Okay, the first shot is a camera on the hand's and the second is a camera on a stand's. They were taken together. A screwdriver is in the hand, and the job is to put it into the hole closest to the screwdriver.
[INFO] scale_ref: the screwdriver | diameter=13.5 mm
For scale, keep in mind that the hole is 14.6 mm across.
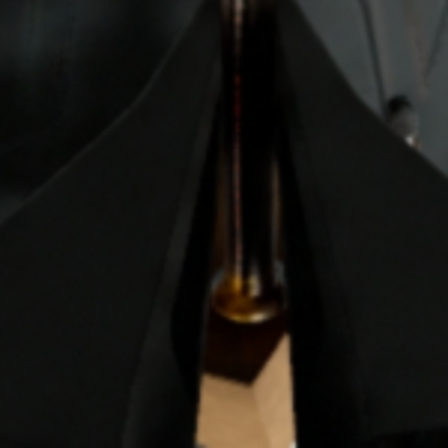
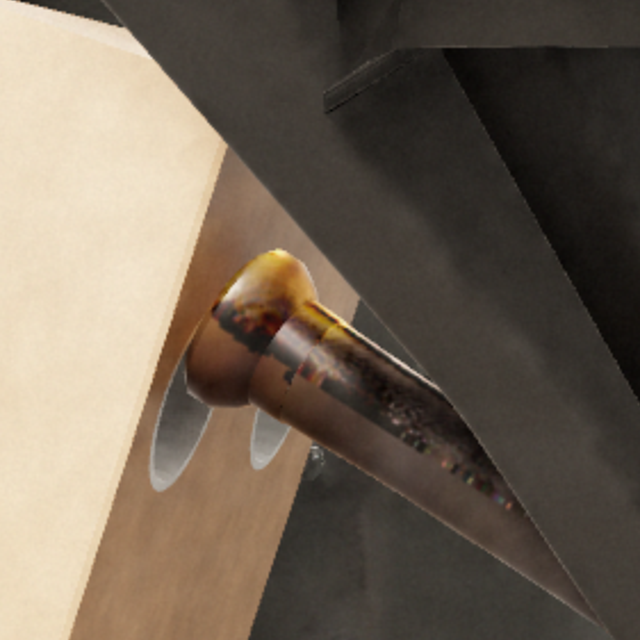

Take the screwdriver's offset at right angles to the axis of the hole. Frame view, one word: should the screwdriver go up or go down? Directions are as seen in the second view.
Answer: down

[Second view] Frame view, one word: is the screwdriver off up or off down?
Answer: up

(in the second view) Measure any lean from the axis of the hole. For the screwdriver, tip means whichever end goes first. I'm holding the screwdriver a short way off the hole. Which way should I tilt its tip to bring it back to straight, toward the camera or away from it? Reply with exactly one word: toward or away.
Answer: toward

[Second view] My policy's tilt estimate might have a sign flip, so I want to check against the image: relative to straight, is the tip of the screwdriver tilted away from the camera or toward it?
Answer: The tip is tilted away from the camera.

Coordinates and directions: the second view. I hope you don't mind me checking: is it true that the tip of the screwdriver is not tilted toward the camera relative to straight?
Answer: Yes

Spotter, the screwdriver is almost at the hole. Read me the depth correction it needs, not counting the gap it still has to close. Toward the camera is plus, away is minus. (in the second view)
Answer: -5.0 mm

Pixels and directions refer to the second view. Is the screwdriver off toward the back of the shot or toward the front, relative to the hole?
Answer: Toward the front

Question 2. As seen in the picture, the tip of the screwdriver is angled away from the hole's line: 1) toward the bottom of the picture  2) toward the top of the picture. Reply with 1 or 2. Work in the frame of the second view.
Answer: 2

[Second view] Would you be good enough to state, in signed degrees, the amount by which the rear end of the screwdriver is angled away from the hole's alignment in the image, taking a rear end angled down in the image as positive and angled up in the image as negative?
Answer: +13°

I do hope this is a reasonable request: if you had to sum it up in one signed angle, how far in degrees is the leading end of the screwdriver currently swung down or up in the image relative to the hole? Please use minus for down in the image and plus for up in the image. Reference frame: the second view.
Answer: +13°
